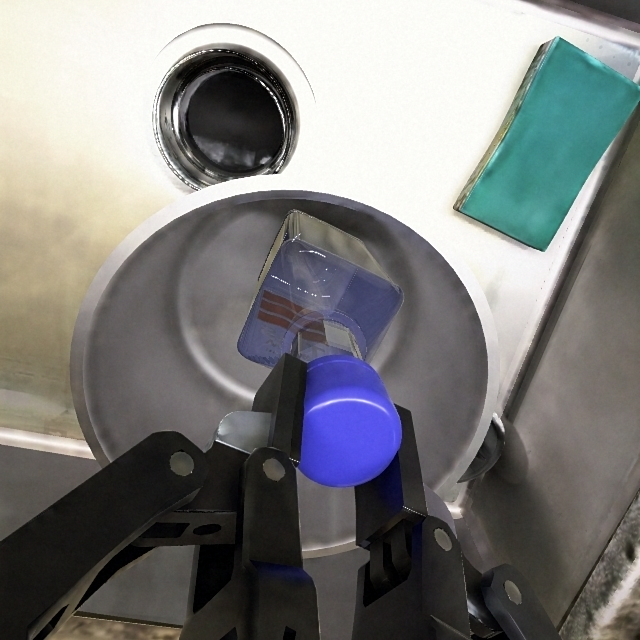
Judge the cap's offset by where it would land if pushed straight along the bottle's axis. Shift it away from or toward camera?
Toward
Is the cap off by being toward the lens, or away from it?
Away from the lens, 2.7 mm.
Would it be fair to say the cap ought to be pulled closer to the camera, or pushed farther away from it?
pulled
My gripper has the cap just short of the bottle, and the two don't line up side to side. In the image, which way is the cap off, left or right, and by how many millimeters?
Right, 1.0 mm
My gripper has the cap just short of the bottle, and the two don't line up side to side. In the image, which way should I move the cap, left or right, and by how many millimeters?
Left, 1.0 mm
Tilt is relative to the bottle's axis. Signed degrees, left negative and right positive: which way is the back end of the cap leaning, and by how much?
+4°
